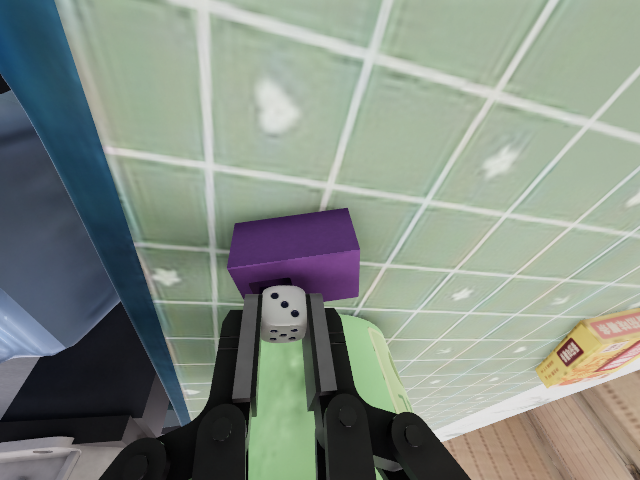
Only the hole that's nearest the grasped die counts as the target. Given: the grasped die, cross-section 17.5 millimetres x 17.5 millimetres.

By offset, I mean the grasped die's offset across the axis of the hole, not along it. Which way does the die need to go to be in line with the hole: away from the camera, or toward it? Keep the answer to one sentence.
It needs to go away from the camera.

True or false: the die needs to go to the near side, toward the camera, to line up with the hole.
False

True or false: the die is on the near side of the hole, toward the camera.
True

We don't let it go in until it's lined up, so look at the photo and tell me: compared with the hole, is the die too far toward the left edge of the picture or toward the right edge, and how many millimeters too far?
Toward the right edge, 4.1 mm

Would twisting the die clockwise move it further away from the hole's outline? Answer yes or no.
Yes

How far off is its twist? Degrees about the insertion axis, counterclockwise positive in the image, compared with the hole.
-14

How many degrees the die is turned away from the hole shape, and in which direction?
14° clockwise

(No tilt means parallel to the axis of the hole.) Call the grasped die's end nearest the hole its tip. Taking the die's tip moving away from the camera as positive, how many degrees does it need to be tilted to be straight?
4°
